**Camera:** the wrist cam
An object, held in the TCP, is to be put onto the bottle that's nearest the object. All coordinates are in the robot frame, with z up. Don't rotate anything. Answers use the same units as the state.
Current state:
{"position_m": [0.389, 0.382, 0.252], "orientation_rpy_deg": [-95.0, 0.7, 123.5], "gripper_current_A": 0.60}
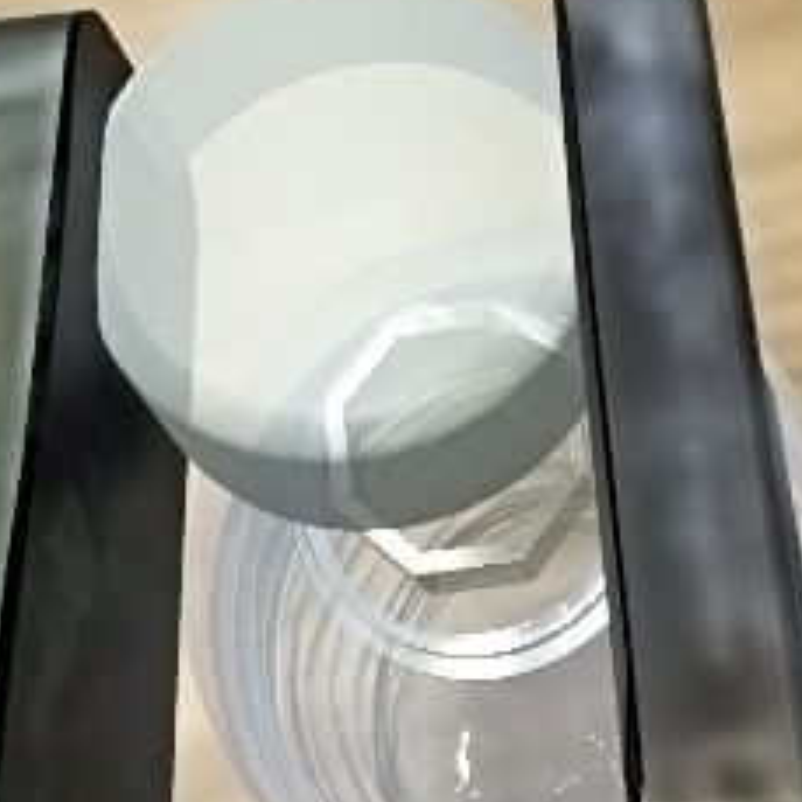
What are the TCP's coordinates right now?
[0.389, 0.382, 0.252]
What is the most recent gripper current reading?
0.60 A
